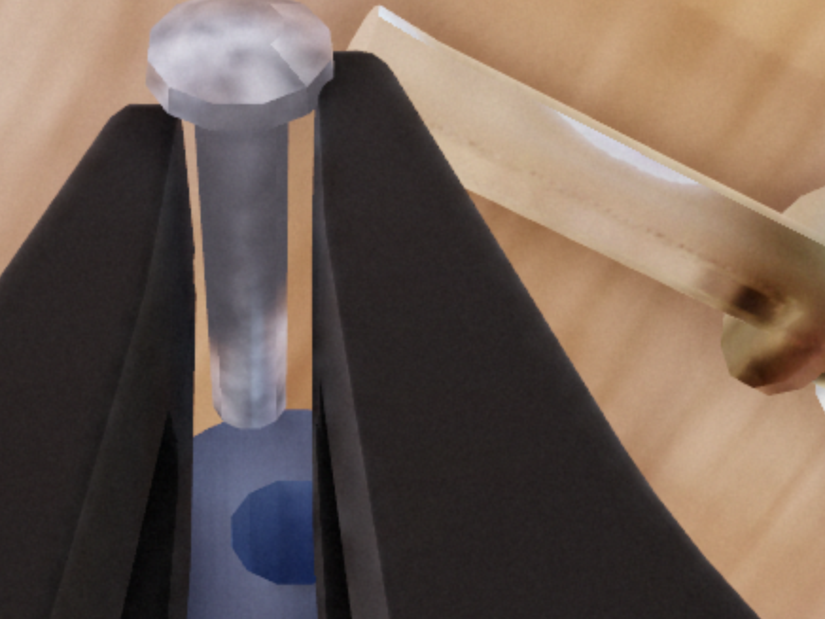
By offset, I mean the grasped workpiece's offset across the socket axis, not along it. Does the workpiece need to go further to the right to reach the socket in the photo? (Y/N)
Y
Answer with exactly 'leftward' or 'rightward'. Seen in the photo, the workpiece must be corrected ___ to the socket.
rightward
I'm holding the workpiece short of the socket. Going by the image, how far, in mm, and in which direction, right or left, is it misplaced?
2.8 mm, left
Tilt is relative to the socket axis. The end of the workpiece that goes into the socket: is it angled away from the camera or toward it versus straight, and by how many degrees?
Away from the camera, 6.3°
